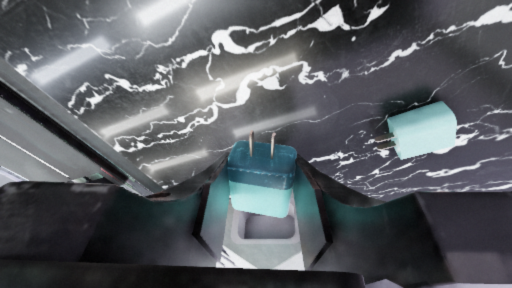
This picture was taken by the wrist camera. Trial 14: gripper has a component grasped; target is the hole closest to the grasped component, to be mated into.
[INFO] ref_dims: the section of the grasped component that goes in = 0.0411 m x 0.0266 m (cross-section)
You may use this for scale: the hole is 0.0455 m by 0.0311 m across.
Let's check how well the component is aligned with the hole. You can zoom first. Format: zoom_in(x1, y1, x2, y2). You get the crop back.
zoom_in(190, 128, 350, 288)
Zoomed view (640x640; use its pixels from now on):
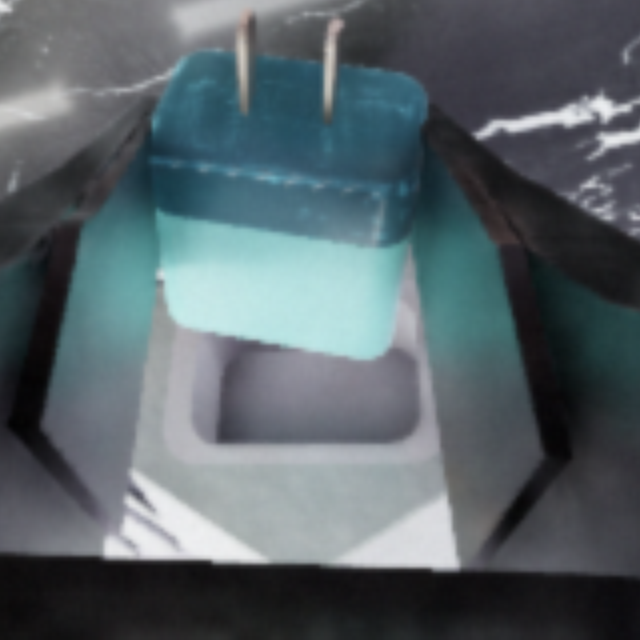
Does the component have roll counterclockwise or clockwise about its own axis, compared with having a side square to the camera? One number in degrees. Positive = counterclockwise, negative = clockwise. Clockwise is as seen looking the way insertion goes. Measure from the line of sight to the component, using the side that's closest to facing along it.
-10.5
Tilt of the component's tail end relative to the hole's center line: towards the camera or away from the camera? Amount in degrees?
4.6° away
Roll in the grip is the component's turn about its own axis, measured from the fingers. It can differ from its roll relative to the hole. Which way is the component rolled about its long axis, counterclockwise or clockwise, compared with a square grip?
clockwise
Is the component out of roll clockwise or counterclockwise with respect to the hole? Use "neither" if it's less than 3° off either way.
clockwise
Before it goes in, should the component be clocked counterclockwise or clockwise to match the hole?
counterclockwise
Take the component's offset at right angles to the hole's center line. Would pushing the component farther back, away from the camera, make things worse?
Yes
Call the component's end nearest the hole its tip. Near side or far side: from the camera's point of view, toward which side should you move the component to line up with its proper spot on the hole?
Near side
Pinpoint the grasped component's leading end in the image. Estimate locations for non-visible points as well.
(286, 291)
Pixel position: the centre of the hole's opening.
(304, 366)
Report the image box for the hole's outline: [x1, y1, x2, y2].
[186, 293, 423, 445]
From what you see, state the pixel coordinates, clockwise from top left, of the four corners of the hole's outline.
(202, 301), (412, 293), (423, 443), (186, 445)
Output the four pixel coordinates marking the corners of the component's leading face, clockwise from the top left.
(202, 225), (399, 256), (385, 368), (166, 328)
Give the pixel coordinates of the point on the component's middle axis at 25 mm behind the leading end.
(287, 198)
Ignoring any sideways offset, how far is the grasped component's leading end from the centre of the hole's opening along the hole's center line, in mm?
26 mm
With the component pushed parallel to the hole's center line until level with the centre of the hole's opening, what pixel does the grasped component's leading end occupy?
(305, 355)
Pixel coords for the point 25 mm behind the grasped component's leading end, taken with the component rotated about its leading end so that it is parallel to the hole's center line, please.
(264, 213)
